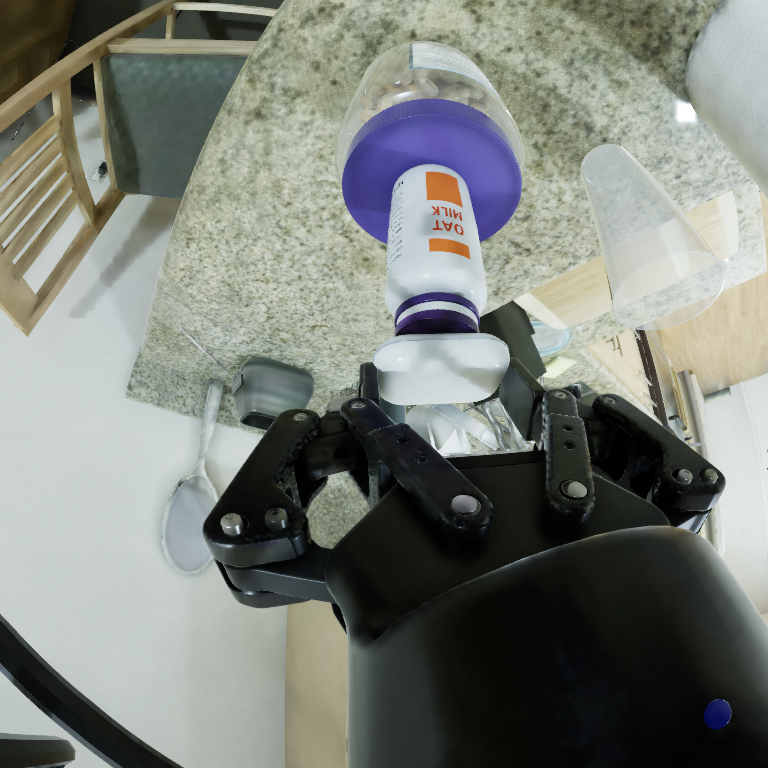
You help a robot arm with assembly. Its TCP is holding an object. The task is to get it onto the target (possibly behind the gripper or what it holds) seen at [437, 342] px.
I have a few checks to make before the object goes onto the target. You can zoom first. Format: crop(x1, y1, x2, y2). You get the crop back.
crop(370, 280, 560, 470)
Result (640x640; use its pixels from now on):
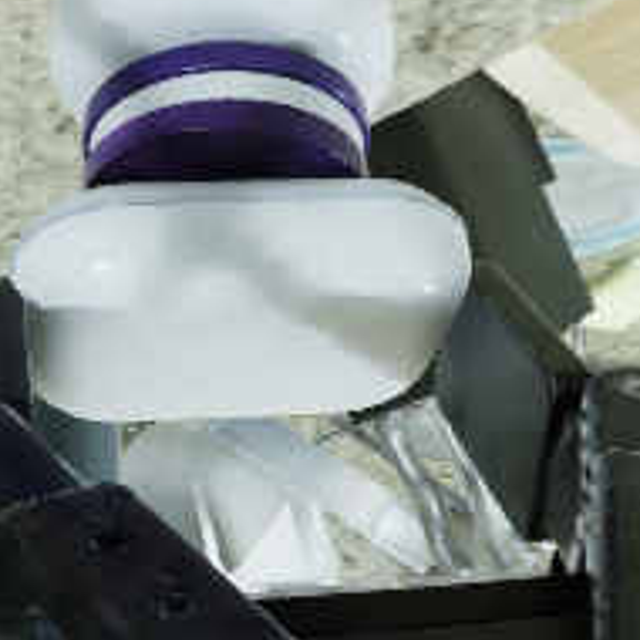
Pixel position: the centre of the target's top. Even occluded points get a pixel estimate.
(225, 210)
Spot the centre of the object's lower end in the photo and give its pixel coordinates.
(230, 248)
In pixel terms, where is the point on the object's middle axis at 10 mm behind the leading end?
(238, 312)
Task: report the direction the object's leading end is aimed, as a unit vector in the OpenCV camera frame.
[-0.04, -0.88, 0.48]
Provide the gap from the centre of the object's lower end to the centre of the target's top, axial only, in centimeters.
0.3 cm
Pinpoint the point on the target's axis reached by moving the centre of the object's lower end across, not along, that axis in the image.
(226, 230)
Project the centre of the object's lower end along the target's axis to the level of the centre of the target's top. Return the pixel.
(229, 229)
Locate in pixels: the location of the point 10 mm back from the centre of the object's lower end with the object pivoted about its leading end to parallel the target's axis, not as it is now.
(231, 315)
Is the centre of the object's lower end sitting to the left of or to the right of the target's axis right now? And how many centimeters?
0.0 cm
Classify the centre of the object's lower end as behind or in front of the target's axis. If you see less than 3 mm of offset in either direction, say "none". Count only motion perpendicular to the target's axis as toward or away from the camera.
behind
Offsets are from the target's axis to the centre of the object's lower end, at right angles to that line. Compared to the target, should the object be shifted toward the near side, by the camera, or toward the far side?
Toward the near side, 5 mm.
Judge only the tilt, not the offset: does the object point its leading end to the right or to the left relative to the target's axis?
left
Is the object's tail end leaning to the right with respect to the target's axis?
yes
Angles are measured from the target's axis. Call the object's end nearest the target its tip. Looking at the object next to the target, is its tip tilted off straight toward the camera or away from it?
Its tip is tilted off away from the camera.
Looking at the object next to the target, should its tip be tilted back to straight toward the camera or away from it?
Its tip should be tilted back toward the camera.
